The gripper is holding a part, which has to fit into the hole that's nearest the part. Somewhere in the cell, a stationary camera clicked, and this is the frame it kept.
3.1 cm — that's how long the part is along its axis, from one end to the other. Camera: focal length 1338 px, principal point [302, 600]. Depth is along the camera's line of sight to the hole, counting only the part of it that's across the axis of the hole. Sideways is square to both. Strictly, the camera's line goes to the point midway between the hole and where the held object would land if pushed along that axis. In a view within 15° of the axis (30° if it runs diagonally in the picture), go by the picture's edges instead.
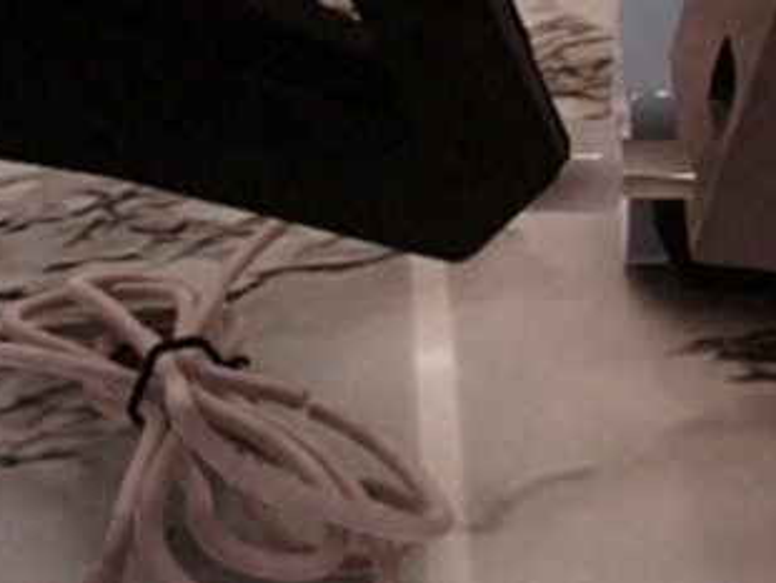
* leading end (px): [690, 168]
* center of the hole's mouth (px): [722, 88]
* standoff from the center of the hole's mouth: 1 mm
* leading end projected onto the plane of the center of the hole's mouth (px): [704, 170]
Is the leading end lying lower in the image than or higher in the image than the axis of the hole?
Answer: lower
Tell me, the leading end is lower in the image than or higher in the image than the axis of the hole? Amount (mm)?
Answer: lower, 8 mm
